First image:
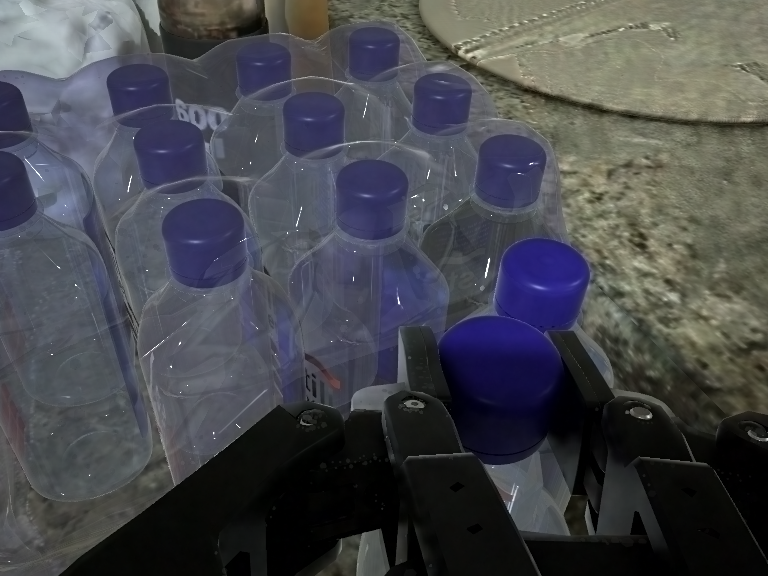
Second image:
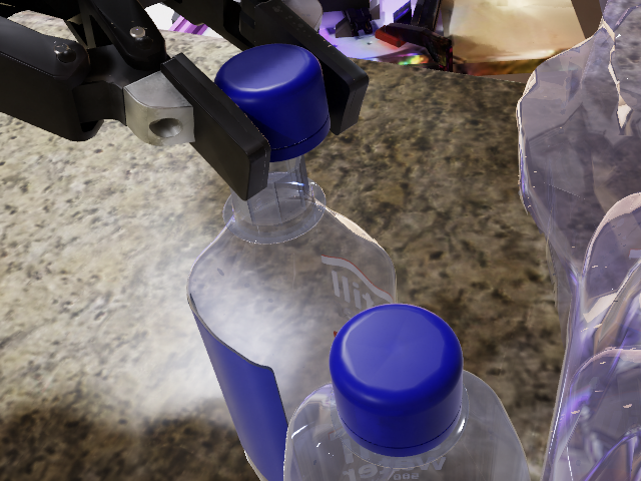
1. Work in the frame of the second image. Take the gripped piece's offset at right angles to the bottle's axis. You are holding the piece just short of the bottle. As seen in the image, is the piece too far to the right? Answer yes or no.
Yes
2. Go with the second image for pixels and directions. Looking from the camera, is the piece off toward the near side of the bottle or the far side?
Near side
